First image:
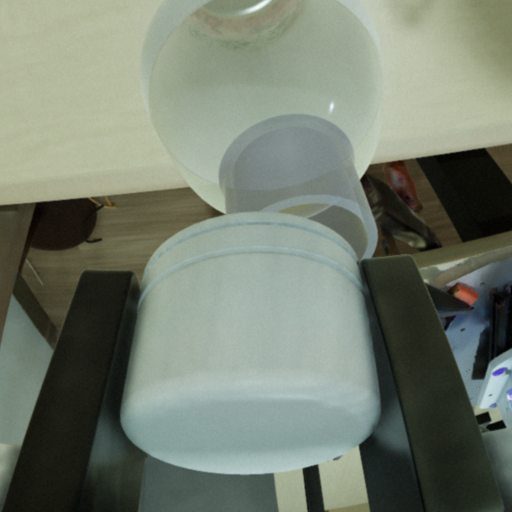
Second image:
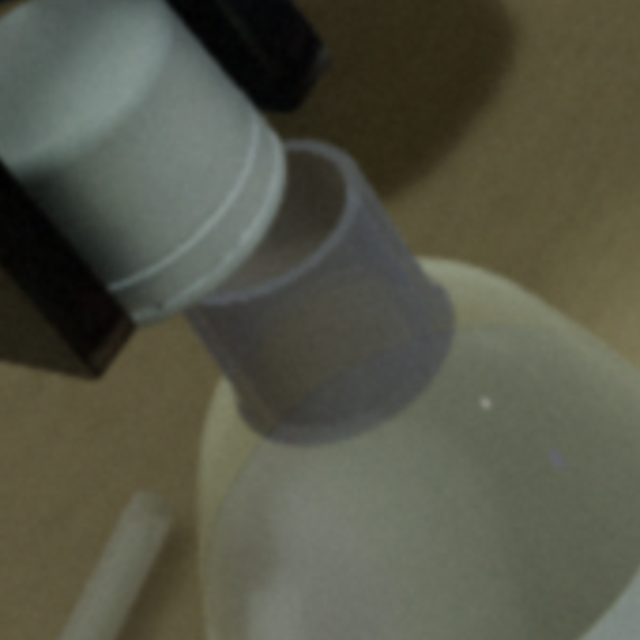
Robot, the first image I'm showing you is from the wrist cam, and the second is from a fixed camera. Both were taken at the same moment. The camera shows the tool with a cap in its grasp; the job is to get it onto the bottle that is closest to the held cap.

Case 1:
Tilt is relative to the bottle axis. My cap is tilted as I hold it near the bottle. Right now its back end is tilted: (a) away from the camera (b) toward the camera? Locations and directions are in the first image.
b
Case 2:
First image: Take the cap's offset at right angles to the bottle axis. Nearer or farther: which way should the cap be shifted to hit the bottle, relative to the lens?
Farther
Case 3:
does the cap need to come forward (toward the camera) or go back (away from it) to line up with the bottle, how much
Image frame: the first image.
back, 3 mm
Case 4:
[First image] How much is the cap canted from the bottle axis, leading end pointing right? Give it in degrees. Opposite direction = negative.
+3
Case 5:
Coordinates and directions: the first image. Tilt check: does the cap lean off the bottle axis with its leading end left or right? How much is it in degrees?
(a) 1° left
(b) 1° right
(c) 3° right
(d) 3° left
c
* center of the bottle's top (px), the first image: (303, 253)
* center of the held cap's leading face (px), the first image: (252, 290)
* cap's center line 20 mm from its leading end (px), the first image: (255, 416)
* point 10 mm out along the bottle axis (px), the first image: (314, 303)
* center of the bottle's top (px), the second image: (254, 220)
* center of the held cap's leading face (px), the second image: (159, 223)
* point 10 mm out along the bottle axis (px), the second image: (215, 155)
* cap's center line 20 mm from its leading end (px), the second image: (62, 94)
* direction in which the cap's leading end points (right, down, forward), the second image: [0.52, 0.66, 0.54]
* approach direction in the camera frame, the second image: [0.46, 0.69, 0.55]
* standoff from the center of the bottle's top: 8 mm
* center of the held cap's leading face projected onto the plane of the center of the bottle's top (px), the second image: (192, 276)
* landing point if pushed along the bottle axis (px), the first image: (247, 249)
